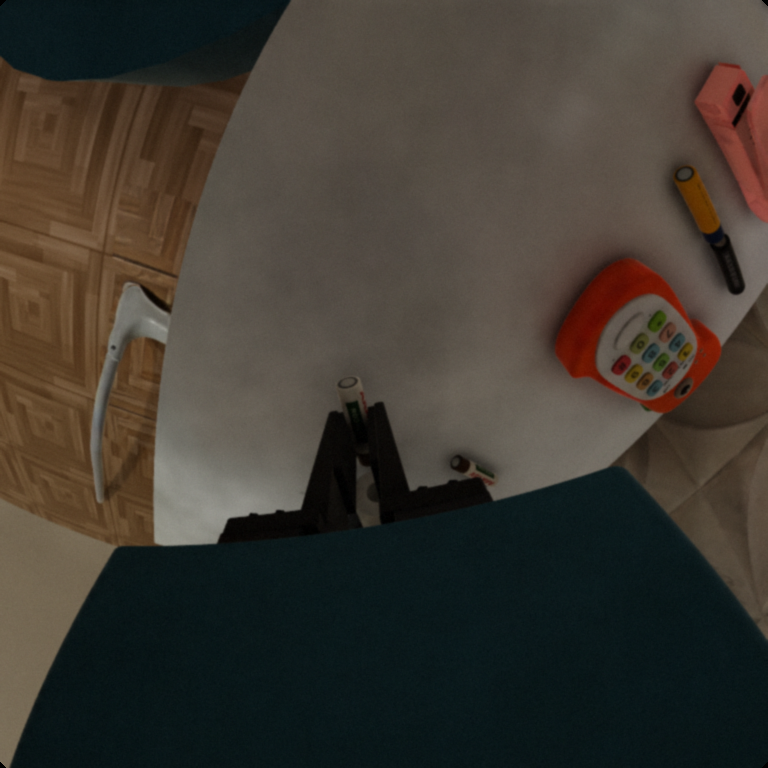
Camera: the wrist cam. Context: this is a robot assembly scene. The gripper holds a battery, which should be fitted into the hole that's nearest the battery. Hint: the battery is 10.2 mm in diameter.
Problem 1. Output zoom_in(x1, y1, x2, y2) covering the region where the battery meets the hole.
zoom_in(300, 390, 450, 540)
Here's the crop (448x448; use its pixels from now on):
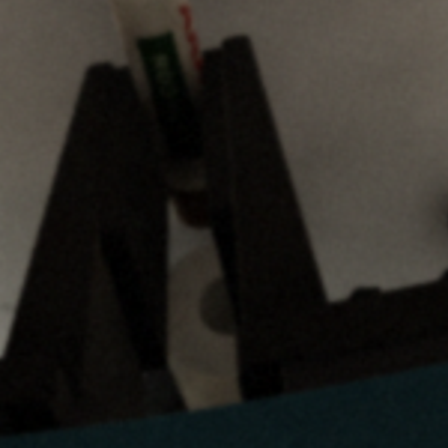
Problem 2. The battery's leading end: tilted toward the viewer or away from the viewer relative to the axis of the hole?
Toward
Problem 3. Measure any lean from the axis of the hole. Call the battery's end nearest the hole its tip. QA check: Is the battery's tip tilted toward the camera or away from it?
The tip is tilted 7.5° toward the camera.
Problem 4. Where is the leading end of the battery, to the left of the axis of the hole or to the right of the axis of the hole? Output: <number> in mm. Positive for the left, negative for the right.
-0.1
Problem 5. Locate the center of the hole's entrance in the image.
(236,303)
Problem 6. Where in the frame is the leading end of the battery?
(208,213)
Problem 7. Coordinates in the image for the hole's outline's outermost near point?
(245,334)
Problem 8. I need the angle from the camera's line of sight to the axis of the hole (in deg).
33.8
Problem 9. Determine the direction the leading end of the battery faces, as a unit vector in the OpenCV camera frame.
[0.17, 0.82, 0.54]
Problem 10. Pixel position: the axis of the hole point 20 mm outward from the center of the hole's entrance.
(215,237)
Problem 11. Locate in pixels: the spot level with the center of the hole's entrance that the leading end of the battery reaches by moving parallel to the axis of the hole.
(236,303)
